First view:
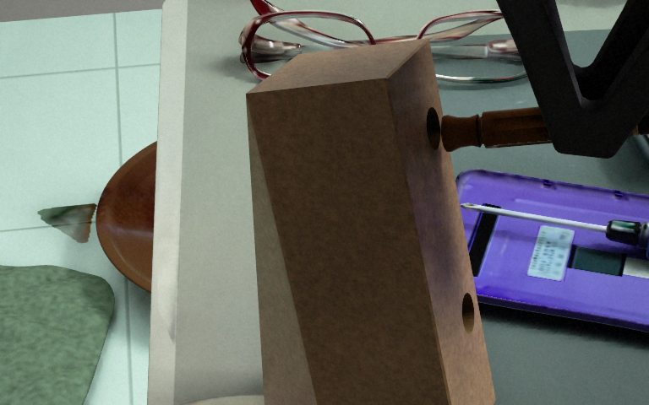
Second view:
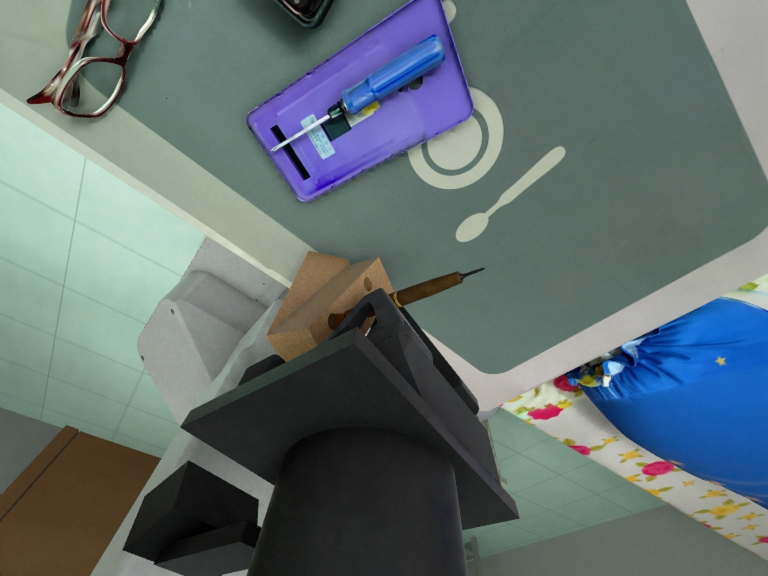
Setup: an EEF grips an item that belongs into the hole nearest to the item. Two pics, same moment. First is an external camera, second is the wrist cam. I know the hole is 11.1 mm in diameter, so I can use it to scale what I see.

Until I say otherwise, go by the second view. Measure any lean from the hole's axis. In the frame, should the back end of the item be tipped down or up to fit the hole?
down
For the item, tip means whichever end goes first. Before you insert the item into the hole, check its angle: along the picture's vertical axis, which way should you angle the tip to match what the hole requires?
Up
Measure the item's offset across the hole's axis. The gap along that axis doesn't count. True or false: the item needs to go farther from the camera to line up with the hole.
False
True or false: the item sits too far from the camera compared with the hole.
True
